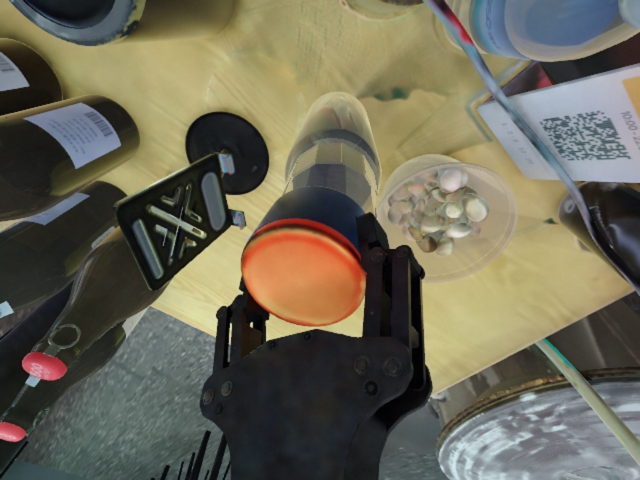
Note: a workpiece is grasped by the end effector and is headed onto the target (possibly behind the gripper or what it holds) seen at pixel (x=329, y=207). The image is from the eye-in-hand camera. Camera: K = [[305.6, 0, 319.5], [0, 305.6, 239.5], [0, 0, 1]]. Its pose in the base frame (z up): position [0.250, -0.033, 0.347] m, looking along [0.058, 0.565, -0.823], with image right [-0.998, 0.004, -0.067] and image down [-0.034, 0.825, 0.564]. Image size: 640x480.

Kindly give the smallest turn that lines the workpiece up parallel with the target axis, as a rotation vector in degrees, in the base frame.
[-3, -8, 0]
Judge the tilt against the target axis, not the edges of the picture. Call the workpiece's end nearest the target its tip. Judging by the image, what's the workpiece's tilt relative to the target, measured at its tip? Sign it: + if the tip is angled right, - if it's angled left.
8°
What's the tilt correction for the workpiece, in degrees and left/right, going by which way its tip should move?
8° left
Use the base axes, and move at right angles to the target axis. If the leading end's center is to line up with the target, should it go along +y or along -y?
-y
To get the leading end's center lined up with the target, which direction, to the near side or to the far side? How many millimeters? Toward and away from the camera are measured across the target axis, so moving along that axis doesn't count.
Near side, 13.8 mm
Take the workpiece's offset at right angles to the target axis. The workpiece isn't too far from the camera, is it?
Yes, it is.
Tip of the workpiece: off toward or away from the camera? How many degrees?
Away, 2°
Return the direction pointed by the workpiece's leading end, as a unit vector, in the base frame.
[-0.14, 0.05, -0.99]
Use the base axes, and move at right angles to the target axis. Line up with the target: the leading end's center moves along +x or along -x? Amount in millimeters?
-x, 5.7 mm
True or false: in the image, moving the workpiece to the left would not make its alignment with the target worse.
False
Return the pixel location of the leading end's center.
(318, 237)
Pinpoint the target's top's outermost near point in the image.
(335, 160)
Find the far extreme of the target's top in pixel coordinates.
(325, 246)
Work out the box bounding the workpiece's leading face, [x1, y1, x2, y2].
[266, 185, 374, 280]
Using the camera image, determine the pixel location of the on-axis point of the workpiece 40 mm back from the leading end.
(300, 280)
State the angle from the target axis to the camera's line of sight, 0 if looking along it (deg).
28°
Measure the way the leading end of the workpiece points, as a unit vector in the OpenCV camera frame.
[0.20, -0.51, 0.84]
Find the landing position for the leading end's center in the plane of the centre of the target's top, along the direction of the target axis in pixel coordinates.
(320, 226)
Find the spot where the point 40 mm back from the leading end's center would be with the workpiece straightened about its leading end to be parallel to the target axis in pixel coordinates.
(312, 285)
